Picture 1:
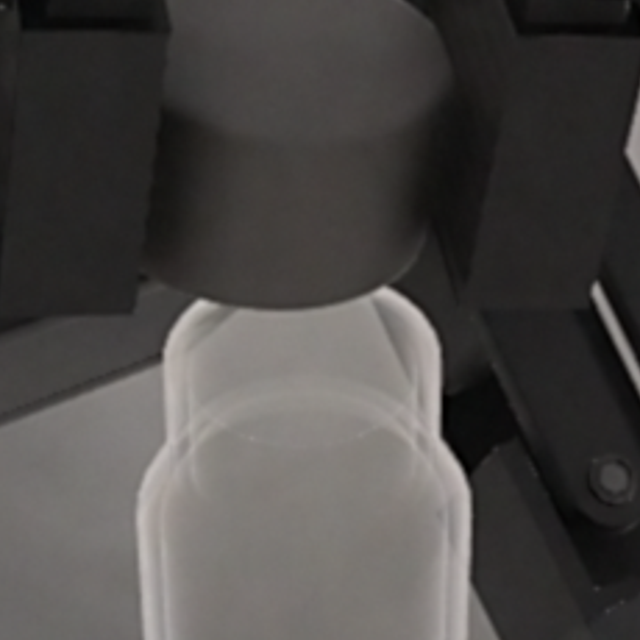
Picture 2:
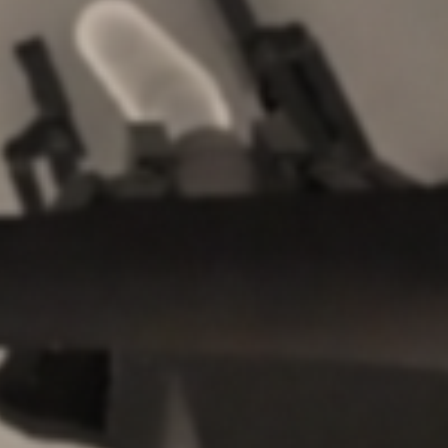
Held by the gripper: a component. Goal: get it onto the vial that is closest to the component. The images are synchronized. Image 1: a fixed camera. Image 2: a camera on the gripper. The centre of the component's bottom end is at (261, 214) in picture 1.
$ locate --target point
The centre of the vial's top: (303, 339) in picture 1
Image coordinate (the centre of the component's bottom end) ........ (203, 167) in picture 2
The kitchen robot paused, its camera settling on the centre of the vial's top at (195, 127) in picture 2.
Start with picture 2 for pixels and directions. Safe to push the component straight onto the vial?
No. Tilt the component's tail end 7.7 degrees right and 3.2 degrees up in the image, pivoting on its leading end. Shift the component 1.1 mm left and 8.2 mm up in the image. Then push it straight on.
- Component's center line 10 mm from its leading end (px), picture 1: (279, 76)
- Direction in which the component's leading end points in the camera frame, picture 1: [-0.15, 0.85, 0.51]
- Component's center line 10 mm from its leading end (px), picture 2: (212, 188)
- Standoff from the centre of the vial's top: 3.0 mm
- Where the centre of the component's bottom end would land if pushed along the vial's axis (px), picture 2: (198, 162)
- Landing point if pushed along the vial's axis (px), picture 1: (261, 252)
